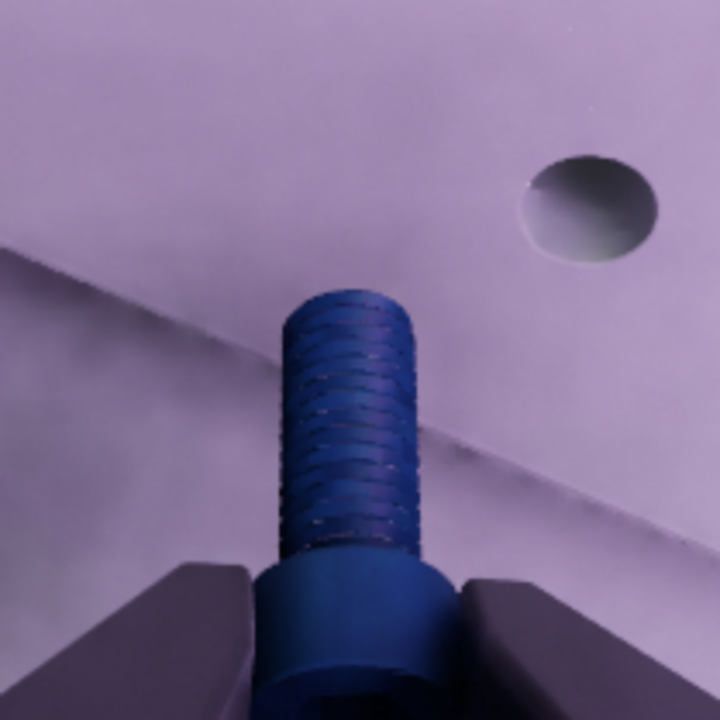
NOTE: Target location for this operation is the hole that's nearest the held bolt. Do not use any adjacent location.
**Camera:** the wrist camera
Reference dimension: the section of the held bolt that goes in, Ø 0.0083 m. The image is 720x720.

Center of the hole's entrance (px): [588, 211]
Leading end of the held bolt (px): [348, 332]
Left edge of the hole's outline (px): [521, 210]
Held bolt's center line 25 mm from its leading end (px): [355, 682]
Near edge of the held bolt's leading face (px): [348, 288]
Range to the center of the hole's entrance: 19.1 cm
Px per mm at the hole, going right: 14.9
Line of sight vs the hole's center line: 37°
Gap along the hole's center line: 18 mm
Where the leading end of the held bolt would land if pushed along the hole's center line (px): [361, 161]
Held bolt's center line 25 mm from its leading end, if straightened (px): [325, 629]
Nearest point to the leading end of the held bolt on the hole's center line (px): [594, 386]
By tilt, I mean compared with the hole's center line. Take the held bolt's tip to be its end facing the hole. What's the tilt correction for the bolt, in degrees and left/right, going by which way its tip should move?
4° right
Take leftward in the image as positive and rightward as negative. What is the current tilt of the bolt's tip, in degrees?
4°
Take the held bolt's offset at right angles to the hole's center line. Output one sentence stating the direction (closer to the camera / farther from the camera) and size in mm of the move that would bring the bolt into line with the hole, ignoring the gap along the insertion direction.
Move it 4 mm farther from the camera.
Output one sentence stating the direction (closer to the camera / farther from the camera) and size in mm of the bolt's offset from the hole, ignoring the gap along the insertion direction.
The bolt is 4 mm closer to the camera.
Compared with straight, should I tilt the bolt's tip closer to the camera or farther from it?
Farther from the camera.
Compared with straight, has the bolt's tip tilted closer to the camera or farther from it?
Closer to the camera.
